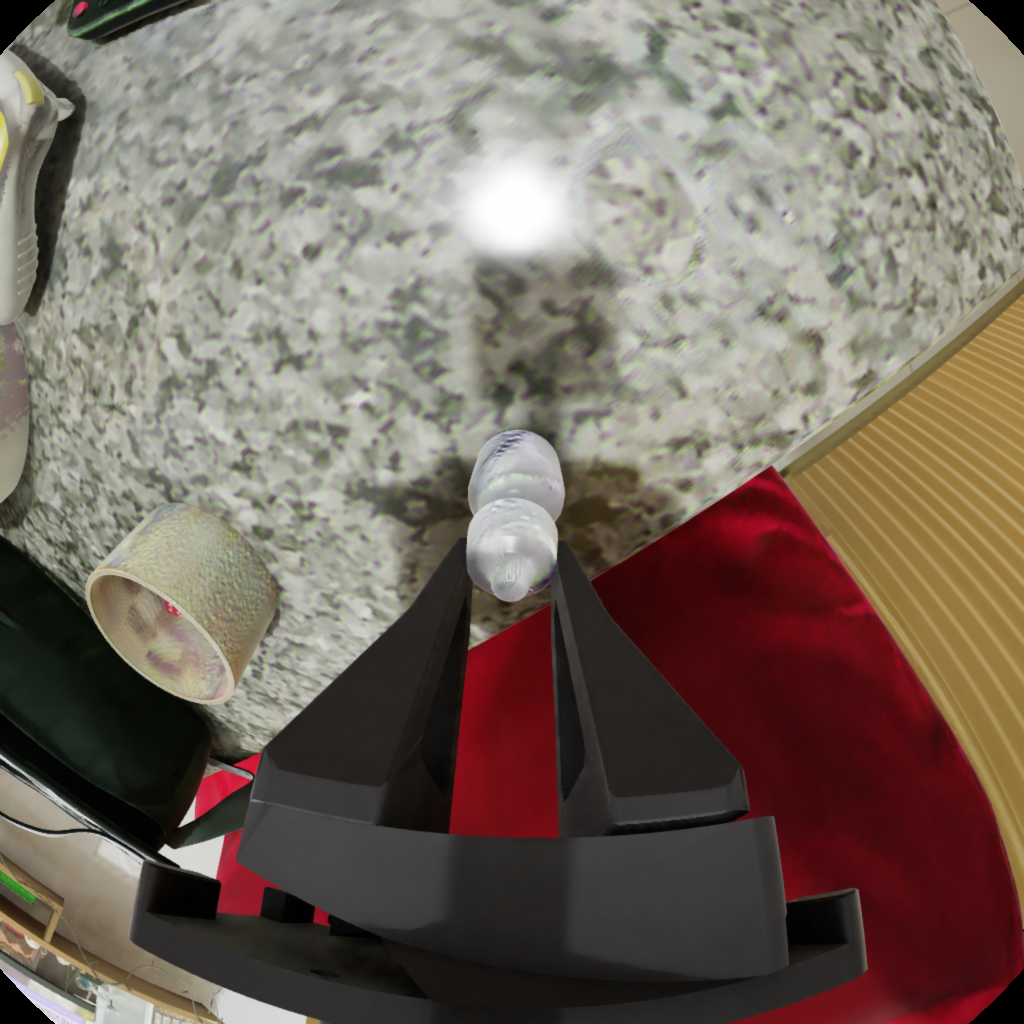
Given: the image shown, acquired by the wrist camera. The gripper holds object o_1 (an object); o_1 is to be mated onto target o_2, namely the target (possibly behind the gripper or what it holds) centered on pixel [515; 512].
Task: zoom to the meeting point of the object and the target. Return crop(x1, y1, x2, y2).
crop(410, 410, 630, 630)
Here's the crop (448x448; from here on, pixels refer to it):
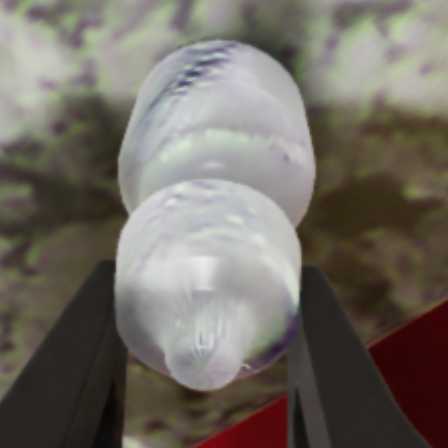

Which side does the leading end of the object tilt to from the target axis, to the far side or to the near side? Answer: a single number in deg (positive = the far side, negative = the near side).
-3
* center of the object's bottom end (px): [209, 251]

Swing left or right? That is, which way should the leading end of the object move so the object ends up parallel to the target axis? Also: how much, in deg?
0 degrees
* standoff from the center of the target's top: 1.56 cm
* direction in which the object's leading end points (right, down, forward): [0.03, -0.58, 0.81]

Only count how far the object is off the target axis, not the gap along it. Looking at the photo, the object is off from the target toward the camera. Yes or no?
Yes

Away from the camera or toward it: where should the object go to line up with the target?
Away from it
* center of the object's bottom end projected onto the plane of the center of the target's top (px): [213, 186]
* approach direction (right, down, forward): [0.04, -0.53, 0.84]
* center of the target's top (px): [214, 209]
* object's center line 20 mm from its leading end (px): [203, 363]
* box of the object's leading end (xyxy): [119, 175, 300, 318]
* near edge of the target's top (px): [217, 156]
